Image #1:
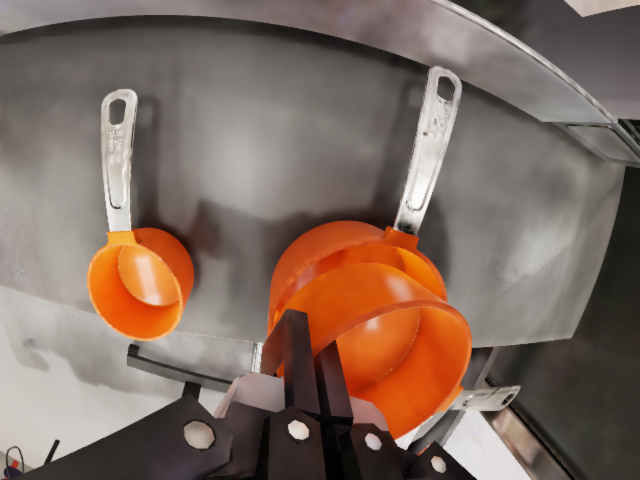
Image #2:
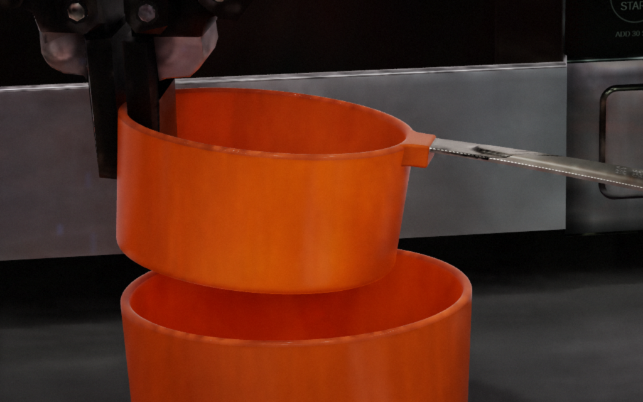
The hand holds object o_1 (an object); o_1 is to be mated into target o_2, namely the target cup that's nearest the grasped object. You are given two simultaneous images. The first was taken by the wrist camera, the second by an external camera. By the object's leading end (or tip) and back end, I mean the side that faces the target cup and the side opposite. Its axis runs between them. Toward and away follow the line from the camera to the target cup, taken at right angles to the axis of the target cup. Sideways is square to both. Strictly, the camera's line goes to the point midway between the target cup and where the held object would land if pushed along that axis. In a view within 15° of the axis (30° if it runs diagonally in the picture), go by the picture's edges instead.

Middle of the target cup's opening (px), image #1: (364, 331)
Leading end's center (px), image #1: (351, 337)
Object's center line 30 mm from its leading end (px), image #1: (381, 385)
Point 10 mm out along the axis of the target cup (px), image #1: (371, 343)
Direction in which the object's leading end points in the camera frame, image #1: [-0.27, -0.32, 0.91]
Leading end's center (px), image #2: (255, 252)
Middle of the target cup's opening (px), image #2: (296, 288)
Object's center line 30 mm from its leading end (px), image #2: (266, 136)
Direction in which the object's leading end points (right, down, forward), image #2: [-0.09, 0.96, 0.25]
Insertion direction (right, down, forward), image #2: [0.03, 0.97, 0.24]
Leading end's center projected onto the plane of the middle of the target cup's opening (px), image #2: (257, 288)
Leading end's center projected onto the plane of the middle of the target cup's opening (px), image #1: (346, 326)
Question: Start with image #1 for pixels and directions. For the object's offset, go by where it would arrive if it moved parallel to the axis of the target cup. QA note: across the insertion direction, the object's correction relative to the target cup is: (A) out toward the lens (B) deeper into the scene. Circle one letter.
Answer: B
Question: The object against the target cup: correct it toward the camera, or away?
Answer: away
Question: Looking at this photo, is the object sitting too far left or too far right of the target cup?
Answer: It's sitting too far left.
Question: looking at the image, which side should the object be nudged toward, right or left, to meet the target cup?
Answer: right
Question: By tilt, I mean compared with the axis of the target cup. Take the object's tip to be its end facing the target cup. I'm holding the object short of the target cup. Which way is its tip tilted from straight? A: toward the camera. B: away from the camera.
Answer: A
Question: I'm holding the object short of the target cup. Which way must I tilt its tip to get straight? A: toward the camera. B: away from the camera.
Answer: B
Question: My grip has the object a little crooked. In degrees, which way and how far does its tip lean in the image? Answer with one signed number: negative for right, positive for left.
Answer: 5°
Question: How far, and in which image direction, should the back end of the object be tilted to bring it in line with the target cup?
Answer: 5° to the left
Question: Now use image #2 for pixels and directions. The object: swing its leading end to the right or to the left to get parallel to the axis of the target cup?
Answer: Right
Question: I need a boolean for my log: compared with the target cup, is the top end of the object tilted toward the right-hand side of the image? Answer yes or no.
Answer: yes
